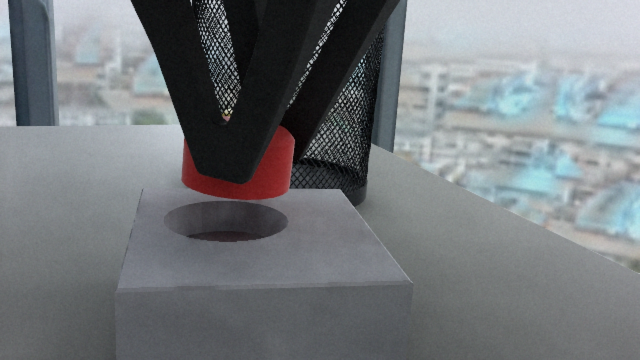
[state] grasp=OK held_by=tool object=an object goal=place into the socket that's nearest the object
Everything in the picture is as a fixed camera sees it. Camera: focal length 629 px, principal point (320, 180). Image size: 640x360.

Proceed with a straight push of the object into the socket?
No. Swing the object's rear end 4° to the left, pivoting on its lower end. Shift the object 2.3 mm to the left and 8.6 mm toward the viewer. Then slide it straight in.
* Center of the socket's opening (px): (226, 219)
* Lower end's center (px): (235, 182)
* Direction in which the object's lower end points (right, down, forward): [-0.13, 0.95, 0.28]
